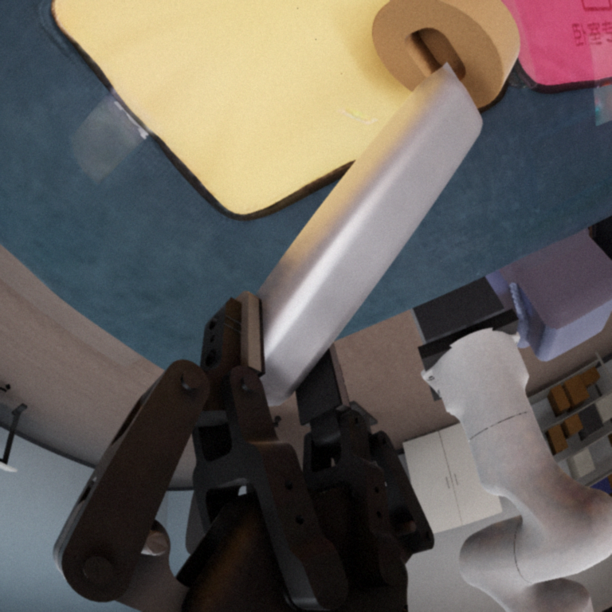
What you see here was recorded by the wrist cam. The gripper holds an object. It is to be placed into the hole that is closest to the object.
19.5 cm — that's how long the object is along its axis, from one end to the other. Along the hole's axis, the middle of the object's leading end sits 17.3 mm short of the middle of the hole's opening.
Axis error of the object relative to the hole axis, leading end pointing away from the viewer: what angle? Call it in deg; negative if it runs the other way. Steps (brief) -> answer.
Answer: Leading end at (464, 89)
50 mm back along its center line: (419, 149)
If it were straight, that would be at (424, 149)
The difference has a component of 3.1 px away from the viewer
At about 1.17 px/mm, that's 3.1 / 1.17 = 2.6 mm
Its rear end leans asin(2.6 / 50) = 3° that way, so its leading end points toward the viewer
=> -3

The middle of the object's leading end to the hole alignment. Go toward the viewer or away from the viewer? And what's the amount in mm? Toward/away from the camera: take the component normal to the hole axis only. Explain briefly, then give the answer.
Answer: Leading end at (464, 89), hole at (434, 57)
Gap along the axis ≈ 17.3 mm
Pushed straight in, it lands at (474, 73)
Its miss has a component of 10.1 px toward the viewer
Scale that way ≈ 1.21 px/mm
Offset = 10.1 / 1.21 = 8.3 mm
=> 8.3 mm away

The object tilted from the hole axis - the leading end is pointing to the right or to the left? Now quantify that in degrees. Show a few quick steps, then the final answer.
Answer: Leading end at (464, 89)
50 mm back along its center line: (419, 149)
If it were straight, that would be at (424, 149)
The difference has a component of 3.8 px to the left
At about 2.23 px/mm, that's 3.8 / 2.23 = 1.7 mm
Its rear end leans asin(1.7 / 50) = 2° that way, so its leading end points to the right
=> 2° right
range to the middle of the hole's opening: 19.8 cm
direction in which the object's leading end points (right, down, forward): [0.59, -0.80, -0.10]
